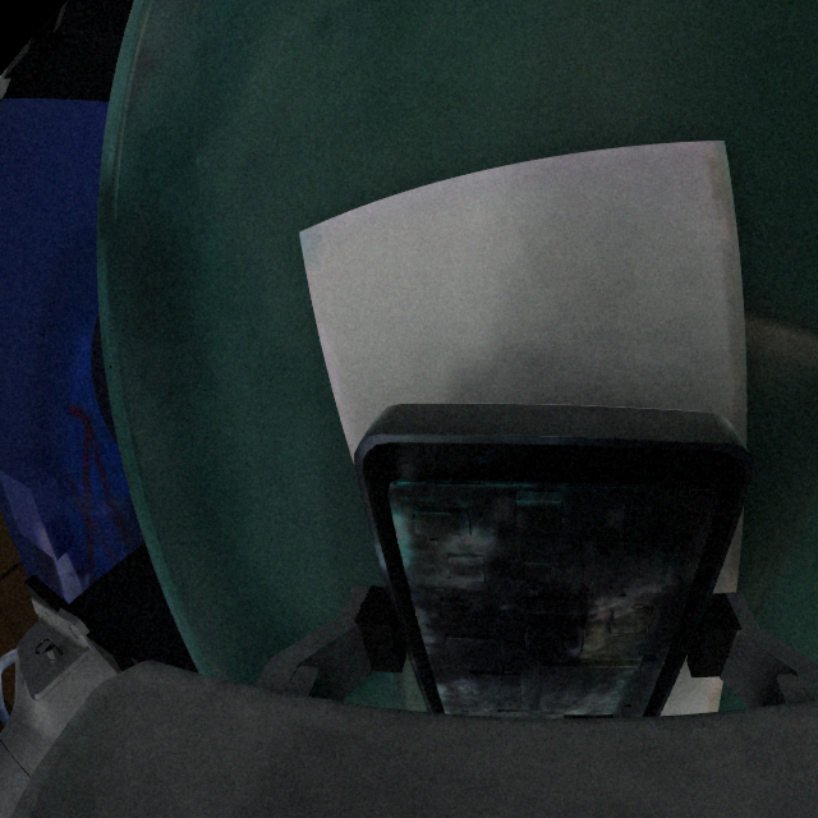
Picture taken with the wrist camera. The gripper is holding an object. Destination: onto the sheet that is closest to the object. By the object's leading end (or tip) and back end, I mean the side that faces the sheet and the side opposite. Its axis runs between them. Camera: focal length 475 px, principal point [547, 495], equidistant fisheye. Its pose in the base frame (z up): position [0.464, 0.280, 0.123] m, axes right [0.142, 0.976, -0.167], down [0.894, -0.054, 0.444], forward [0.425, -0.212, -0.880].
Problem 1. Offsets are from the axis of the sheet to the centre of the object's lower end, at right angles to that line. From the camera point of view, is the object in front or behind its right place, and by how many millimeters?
In front, 7.9 mm
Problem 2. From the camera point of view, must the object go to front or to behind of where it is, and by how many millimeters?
To behind, 7.9 mm
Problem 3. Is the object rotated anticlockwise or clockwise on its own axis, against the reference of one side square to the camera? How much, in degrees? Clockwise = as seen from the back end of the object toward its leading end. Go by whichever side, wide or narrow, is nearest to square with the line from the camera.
clockwise, 1.4°
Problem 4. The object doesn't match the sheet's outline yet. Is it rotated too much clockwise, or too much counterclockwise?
It's rotated too much clockwise.
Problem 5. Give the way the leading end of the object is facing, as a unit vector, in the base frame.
[-0.19, -0.13, -0.97]
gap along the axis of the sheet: 17.3 mm
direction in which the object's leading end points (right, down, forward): [0.01, -0.60, 0.80]
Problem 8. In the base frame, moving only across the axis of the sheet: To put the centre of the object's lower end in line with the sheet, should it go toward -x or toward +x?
+x
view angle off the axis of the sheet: 38.3°
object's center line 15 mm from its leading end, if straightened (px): [538, 635]
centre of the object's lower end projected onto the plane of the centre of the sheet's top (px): [557, 564]
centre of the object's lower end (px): [548, 599]
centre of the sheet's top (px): [553, 584]
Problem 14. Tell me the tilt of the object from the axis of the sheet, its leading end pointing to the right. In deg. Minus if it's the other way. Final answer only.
-10.9
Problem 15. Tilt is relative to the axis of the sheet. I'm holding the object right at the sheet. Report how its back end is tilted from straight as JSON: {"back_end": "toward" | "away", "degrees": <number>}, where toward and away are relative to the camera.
{"back_end": "away", "degrees": 7.9}
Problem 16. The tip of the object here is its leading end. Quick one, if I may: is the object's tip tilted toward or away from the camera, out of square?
Toward
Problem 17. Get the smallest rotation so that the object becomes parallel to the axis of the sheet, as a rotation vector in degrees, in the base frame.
[8, -11, 0]
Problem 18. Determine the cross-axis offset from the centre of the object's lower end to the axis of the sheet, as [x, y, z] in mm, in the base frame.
[7.6, -2.2, 0.0]
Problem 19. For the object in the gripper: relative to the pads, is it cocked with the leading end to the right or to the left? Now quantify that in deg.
0.0°
